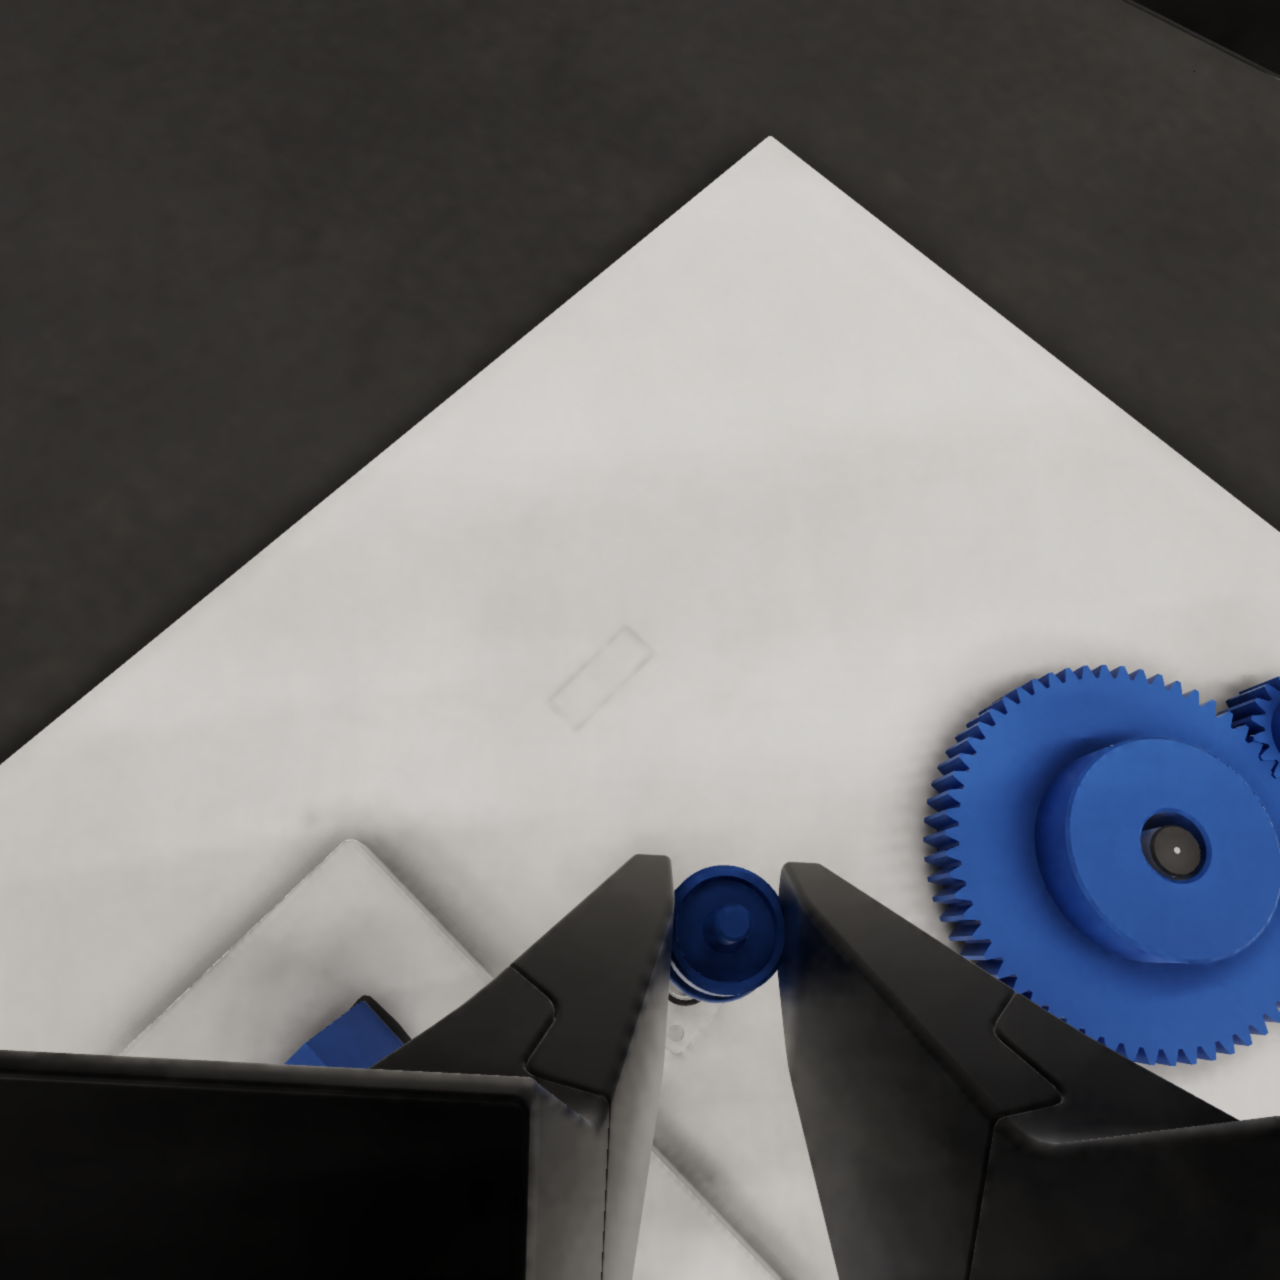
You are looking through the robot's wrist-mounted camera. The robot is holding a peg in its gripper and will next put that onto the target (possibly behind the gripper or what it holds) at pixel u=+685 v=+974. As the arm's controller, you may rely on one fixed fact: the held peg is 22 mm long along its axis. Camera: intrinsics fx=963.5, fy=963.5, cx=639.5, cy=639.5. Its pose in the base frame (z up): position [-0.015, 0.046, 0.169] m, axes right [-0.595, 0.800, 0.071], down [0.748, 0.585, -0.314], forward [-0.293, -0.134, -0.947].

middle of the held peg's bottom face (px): [714, 939]
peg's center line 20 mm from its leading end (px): [732, 923]
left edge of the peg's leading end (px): [653, 939]
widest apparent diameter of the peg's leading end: 126 px
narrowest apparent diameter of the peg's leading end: 118 px
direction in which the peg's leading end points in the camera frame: [-0.02, 0.37, 0.93]
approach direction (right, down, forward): [-0.07, 0.31, 0.95]
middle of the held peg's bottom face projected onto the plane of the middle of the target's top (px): [689, 942]
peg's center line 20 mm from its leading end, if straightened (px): [743, 934]

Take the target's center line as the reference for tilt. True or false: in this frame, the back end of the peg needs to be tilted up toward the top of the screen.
False

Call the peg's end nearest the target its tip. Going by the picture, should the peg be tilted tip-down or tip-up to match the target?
tip-up

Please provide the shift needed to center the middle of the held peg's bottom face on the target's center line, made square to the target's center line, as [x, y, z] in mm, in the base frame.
[3.8, 2.1, 0.0]

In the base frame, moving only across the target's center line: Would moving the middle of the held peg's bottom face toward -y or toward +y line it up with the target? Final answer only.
+y

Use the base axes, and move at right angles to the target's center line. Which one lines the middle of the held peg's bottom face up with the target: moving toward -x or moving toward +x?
+x

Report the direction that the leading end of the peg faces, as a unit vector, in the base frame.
[0.01, 0.08, -1.00]

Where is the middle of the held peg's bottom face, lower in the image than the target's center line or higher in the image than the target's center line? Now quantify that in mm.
higher, 4.3 mm

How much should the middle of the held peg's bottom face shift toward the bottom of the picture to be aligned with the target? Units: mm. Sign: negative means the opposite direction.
4.3

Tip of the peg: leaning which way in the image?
Right

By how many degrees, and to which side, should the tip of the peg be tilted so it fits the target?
3° to the left
